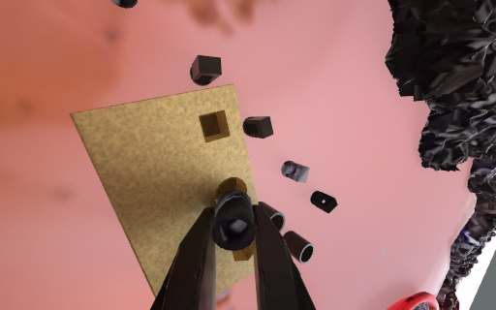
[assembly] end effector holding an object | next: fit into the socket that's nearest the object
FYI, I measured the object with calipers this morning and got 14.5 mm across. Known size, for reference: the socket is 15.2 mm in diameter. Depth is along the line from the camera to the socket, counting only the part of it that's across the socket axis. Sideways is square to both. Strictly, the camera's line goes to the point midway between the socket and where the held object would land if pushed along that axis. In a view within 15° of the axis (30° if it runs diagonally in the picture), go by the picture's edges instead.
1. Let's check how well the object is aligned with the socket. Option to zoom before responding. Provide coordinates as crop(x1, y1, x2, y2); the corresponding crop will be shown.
crop(210, 150, 310, 250)
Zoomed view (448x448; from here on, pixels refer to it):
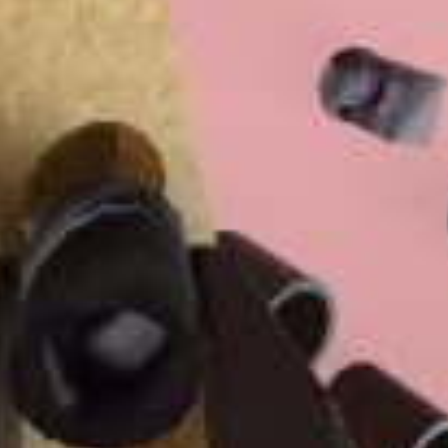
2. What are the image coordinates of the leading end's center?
(109, 228)
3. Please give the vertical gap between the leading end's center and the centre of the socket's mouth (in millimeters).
3 mm
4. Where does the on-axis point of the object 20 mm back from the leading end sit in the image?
(106, 376)
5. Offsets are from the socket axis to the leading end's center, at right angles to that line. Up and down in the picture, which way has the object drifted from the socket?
Down
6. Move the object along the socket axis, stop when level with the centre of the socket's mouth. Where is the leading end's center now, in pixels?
(98, 218)
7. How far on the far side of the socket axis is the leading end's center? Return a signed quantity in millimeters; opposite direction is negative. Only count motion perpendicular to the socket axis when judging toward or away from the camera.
+2
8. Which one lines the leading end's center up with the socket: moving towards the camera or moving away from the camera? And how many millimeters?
Towards, 2 mm
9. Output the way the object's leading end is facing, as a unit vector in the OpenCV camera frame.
[-0.05, -0.33, 0.94]
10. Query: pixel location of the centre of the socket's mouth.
(96, 196)
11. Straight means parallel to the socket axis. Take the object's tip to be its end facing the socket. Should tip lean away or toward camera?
toward
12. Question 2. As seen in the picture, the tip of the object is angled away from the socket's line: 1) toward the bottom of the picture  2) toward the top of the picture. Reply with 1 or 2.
2
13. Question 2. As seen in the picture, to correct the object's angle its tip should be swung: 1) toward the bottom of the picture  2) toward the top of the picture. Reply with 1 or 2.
1
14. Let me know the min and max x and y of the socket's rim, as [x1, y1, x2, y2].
[20, 121, 166, 269]
